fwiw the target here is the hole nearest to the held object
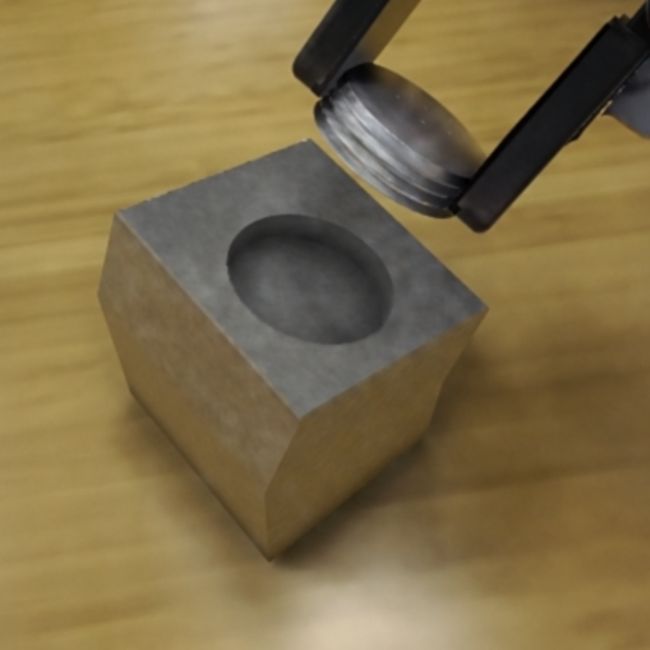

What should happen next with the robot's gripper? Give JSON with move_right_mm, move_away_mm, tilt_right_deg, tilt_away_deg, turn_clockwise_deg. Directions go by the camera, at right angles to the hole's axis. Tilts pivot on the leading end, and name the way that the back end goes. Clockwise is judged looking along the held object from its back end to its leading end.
{"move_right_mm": -3.7, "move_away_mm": -4.2, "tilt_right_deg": -13, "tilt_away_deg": -15, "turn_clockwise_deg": 0}
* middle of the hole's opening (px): [311, 276]
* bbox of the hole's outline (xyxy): [227, 214, 393, 344]
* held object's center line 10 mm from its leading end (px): [423, 111]
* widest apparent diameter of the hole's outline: 174 px
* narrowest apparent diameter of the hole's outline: 120 px
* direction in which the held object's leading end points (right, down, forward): [-0.52, 0.68, 0.52]
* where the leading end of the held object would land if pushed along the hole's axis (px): [335, 269]
